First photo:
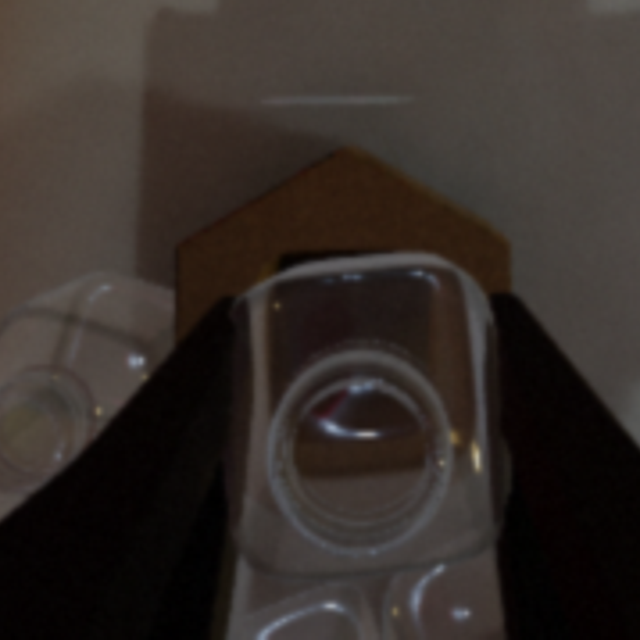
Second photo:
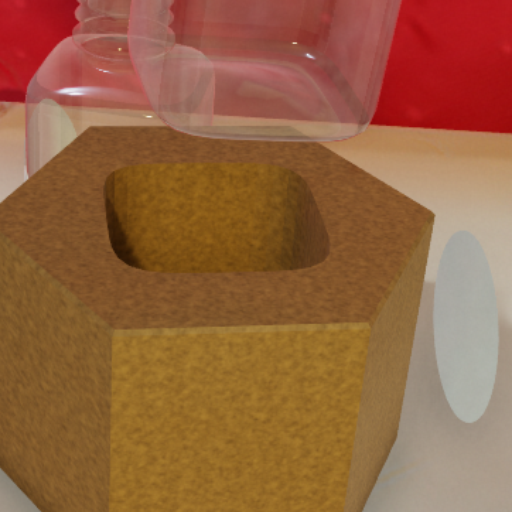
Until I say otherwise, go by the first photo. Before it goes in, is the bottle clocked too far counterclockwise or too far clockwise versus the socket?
counterclockwise

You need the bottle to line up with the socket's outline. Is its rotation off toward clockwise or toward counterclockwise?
It's off toward counterclockwise.

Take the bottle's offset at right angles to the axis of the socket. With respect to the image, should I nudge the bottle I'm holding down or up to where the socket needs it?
down

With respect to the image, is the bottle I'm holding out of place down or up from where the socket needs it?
up

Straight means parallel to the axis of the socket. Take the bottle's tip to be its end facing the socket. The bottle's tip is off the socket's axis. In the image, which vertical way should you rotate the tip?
Up

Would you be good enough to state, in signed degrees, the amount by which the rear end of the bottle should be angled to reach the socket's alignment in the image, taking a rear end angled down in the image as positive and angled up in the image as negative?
+4.9°

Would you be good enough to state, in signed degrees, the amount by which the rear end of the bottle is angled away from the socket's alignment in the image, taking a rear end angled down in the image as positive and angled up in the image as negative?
-4.9°

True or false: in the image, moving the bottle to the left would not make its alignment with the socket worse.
True

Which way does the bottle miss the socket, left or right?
right
